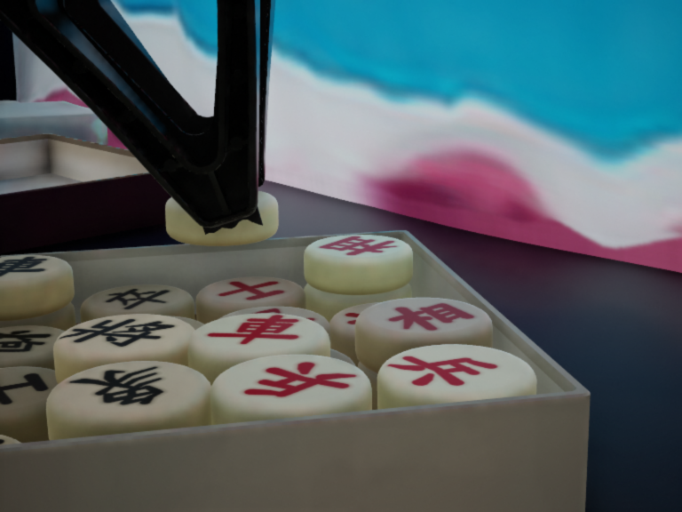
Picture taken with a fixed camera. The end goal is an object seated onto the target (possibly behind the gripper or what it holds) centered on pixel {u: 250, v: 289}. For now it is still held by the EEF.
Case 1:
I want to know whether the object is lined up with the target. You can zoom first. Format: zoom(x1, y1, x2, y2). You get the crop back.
zoom(70, 90, 380, 400)
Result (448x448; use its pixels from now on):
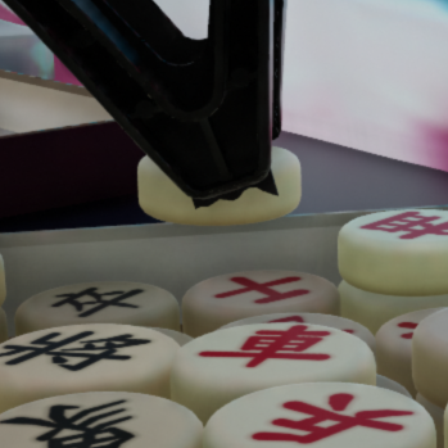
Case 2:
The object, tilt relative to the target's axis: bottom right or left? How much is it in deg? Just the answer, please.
left, 1°
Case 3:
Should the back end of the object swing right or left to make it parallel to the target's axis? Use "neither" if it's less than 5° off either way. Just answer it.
neither
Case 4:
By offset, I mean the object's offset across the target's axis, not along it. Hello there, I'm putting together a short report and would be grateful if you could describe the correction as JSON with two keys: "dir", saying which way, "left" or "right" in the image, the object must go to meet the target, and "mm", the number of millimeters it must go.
{"dir": "right", "mm": 6}
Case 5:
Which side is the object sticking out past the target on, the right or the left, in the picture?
left
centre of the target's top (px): (261, 288)
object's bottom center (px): (220, 209)
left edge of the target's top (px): (182, 292)
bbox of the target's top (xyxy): [183, 267, 338, 311]
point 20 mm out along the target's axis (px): (256, 171)
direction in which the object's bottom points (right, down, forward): [0.00, 0.97, 0.25]
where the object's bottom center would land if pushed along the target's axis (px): (224, 288)
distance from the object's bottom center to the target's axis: 6 mm
